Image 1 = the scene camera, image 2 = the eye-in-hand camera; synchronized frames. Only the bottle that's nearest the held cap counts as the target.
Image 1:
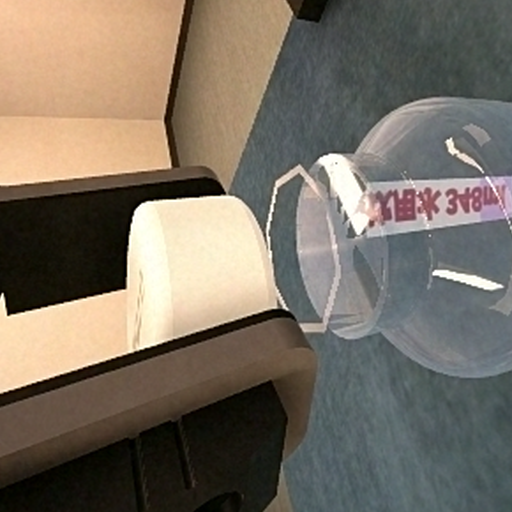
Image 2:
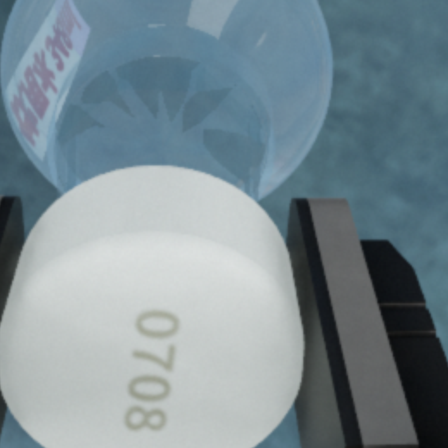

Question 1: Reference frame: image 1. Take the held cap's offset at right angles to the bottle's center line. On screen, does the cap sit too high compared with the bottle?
No

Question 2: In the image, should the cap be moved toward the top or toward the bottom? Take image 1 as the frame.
Top

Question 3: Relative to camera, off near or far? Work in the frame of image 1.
Far
